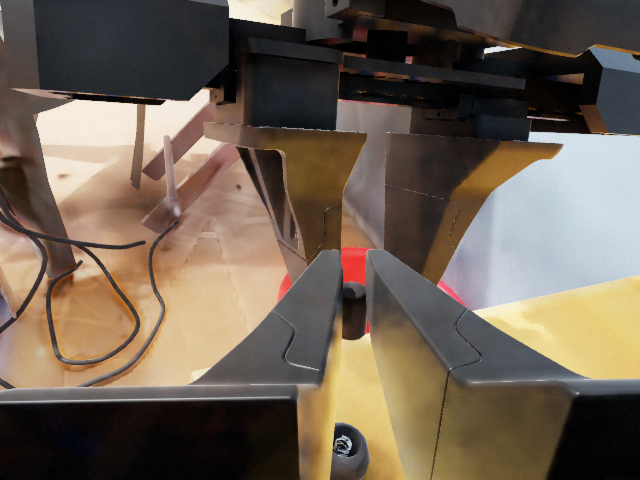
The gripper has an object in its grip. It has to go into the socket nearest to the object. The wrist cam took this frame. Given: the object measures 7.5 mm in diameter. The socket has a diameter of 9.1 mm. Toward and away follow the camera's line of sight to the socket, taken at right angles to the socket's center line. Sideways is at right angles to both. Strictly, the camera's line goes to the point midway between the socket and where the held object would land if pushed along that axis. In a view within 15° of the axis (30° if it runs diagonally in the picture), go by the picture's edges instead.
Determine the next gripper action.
Swing the object's top 13.7° right and 3.2° to the near side, pivoting on its bottom. Move the object 9.1 mm right and 5.1 mm to the near side. Then guide it straight in.
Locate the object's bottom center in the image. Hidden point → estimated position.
x=350, y=331
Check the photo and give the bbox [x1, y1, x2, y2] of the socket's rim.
[329, 426, 360, 456]
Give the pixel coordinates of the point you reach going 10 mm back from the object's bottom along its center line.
x=351, y=298
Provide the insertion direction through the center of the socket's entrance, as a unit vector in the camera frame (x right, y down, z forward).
[-0.20, 0.79, 0.58]
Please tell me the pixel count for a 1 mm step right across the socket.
3.6
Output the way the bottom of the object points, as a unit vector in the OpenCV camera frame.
[0.00, 0.88, 0.47]
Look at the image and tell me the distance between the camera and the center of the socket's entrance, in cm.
14.4 cm
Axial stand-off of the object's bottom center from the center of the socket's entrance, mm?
35.7 mm
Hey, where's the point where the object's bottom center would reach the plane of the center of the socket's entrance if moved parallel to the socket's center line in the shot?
x=321, y=413
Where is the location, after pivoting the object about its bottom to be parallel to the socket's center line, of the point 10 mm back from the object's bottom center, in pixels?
x=360, y=302
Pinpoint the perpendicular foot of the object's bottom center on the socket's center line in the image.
x=379, y=360
